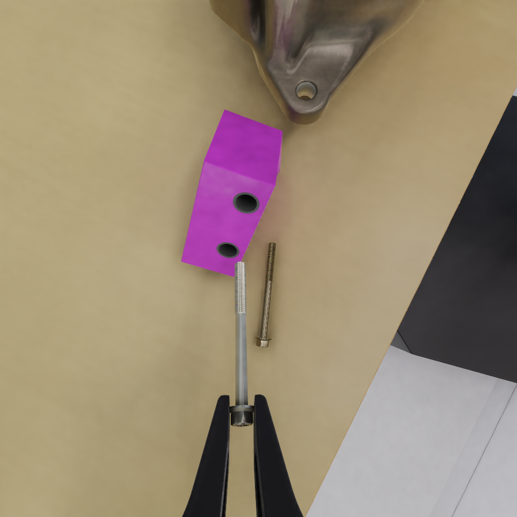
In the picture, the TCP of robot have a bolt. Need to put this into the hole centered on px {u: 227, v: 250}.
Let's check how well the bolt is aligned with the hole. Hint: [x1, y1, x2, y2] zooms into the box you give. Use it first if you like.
[170, 190, 360, 380]
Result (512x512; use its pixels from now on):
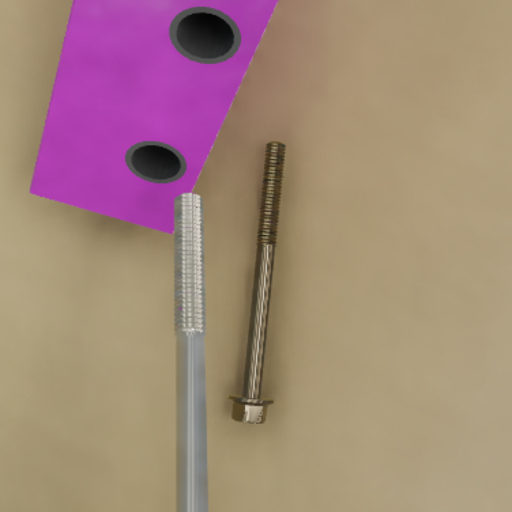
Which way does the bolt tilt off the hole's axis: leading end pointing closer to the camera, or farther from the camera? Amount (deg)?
6° closer
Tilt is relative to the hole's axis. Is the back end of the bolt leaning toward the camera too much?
No
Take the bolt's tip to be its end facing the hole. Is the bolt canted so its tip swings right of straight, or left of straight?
Left
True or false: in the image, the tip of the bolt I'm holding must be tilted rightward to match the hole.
True
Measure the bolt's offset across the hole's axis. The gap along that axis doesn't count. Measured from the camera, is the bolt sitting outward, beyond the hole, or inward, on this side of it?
Inward
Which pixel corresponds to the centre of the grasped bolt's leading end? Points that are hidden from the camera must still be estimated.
x=188, y=197
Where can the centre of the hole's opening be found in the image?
x=155, y=162
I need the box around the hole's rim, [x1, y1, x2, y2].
[131, 145, 180, 179]
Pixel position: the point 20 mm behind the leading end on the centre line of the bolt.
x=189, y=309
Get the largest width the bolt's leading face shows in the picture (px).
30
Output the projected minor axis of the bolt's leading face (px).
16
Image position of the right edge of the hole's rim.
x=180, y=168
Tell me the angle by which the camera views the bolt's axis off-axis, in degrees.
57
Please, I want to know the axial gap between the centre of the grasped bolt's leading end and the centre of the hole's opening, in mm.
17.6
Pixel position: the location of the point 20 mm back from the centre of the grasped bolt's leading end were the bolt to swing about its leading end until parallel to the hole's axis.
x=168, y=299
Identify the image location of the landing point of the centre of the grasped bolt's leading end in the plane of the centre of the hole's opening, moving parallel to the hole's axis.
x=203, y=122
